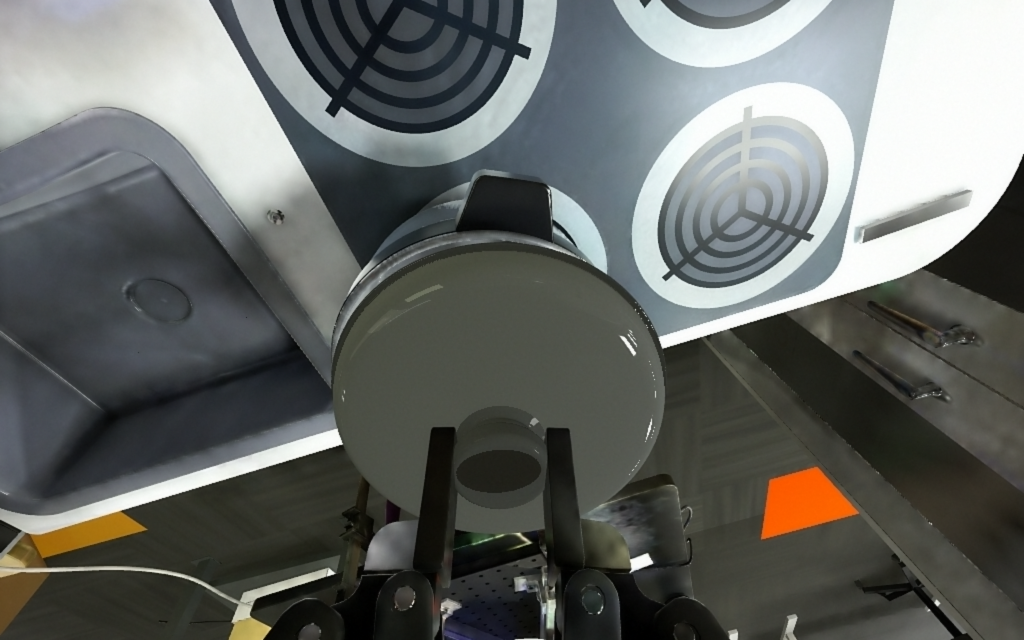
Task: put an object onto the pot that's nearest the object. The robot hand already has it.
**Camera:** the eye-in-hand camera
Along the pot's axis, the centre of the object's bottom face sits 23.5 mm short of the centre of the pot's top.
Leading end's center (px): (500, 401)
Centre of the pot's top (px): (485, 372)
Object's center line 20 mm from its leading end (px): (500, 439)
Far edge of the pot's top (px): (496, 464)
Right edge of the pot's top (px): (626, 355)
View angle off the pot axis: 40°
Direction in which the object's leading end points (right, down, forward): [-0.02, -0.44, 0.90]
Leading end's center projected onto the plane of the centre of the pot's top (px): (495, 361)
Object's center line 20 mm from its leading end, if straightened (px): (506, 444)

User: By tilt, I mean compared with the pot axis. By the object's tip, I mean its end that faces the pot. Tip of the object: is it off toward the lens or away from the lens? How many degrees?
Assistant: Away from the lens, 7°

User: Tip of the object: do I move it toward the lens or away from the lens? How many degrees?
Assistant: Toward the lens, 7°

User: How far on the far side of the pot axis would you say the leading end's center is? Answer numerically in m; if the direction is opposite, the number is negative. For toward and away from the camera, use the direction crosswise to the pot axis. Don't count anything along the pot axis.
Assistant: -0.005

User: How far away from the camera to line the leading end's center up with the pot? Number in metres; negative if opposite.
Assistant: +0.005

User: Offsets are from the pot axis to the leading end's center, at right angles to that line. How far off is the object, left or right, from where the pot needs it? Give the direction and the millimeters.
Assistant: 5 mm right

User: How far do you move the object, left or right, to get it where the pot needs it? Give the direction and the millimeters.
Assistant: 5 mm left

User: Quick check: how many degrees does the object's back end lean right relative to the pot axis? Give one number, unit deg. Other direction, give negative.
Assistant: -5
